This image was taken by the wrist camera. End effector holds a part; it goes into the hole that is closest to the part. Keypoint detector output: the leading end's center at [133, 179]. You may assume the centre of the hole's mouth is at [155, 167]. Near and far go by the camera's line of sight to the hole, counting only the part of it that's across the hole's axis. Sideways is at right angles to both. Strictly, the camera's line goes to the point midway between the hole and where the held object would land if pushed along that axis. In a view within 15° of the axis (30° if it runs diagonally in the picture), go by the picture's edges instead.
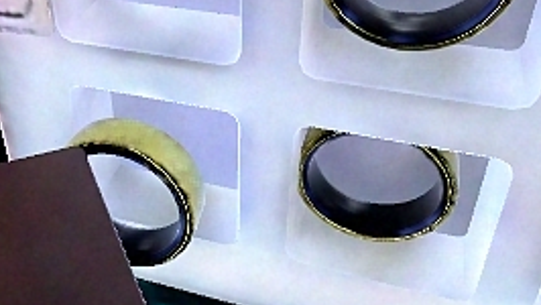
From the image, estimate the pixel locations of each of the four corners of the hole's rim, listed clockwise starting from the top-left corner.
[67, 84], [238, 114], [236, 245], [89, 210]
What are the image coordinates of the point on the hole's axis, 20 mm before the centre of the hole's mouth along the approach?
[102, 261]
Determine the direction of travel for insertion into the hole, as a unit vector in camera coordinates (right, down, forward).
[0.35, -0.55, 0.76]
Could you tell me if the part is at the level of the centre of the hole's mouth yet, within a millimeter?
No
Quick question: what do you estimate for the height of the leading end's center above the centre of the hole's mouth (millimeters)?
4.3 mm
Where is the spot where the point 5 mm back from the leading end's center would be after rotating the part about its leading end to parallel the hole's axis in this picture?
[121, 201]
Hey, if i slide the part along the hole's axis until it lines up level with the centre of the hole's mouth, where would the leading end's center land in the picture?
[144, 162]
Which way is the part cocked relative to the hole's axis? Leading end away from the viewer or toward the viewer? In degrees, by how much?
Away, 6°
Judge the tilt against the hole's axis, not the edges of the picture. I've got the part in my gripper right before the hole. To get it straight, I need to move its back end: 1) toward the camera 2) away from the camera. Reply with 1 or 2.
2
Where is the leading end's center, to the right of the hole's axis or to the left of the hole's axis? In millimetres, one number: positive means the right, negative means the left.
-2.0
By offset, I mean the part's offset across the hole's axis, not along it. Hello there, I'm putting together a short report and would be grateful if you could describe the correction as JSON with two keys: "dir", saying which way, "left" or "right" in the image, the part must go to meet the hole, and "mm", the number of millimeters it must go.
{"dir": "right", "mm": 2.0}
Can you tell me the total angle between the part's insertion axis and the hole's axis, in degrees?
6°
